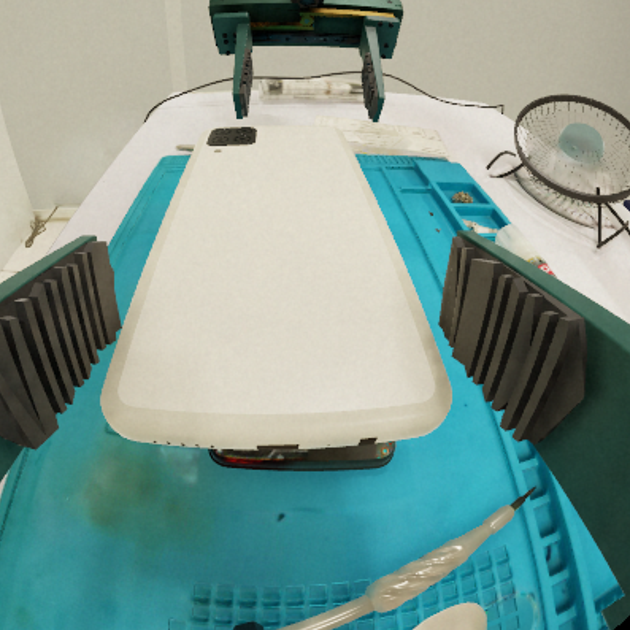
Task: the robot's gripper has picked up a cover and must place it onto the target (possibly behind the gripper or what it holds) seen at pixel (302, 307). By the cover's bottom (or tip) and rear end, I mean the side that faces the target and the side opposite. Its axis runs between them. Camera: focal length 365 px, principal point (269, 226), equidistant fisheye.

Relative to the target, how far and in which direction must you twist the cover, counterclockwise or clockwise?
Twist it 3° clockwise.
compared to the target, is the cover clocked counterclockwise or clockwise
counterclockwise
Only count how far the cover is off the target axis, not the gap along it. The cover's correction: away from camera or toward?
Away from the camera.
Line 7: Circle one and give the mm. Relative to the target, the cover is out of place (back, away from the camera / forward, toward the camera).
Forward, toward the camera, 17.0 mm
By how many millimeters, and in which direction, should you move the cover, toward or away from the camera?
17.0 mm away from the camera
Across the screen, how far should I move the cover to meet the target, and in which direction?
13.5 mm to the right
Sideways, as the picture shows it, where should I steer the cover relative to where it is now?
Further right
